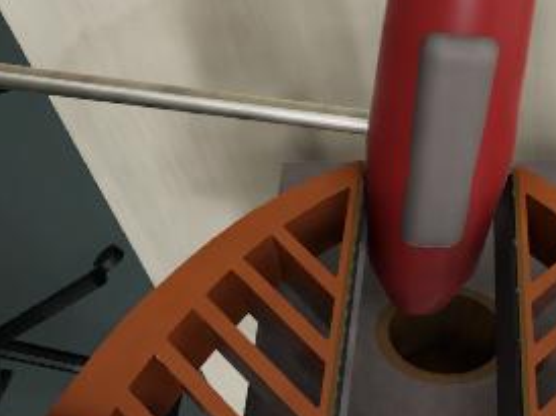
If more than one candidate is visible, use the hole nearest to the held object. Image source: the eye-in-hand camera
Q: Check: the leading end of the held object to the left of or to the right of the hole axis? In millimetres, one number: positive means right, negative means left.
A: -6.9

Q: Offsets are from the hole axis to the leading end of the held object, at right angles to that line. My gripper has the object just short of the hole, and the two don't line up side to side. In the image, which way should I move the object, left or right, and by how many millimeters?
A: Right, 6.9 mm

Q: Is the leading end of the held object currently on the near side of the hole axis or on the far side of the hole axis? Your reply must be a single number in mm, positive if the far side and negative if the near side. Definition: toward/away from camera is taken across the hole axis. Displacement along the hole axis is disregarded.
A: -1.7

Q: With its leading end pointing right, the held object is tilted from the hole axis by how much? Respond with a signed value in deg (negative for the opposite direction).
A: -1
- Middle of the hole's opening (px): (446, 331)
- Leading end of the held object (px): (417, 298)
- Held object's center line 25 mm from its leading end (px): (430, 212)
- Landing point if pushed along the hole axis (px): (413, 334)
